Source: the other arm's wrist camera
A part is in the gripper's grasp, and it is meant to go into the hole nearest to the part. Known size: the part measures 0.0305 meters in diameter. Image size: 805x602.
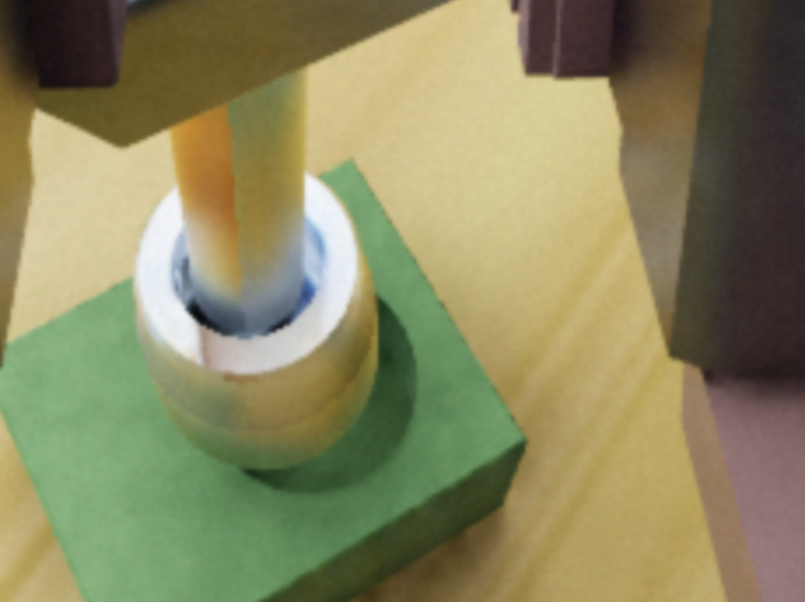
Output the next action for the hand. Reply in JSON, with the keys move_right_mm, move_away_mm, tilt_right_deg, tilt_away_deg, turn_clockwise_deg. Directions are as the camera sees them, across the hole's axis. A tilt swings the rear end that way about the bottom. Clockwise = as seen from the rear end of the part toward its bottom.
{"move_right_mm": 5.8, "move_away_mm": 1.5, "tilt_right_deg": 2, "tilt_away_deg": 1, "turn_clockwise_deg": 0}
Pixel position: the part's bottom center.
(265, 353)
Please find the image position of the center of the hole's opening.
(307, 376)
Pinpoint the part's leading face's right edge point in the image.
(377, 348)
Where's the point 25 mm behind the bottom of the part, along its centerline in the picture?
(252, 292)
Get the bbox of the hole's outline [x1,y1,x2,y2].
[197, 268, 416, 493]
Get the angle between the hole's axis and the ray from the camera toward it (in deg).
16.5
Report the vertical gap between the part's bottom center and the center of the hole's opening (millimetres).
16.2
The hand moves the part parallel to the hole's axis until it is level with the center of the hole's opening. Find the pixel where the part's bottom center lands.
(267, 388)
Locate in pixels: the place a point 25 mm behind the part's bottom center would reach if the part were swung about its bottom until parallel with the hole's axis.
(261, 290)
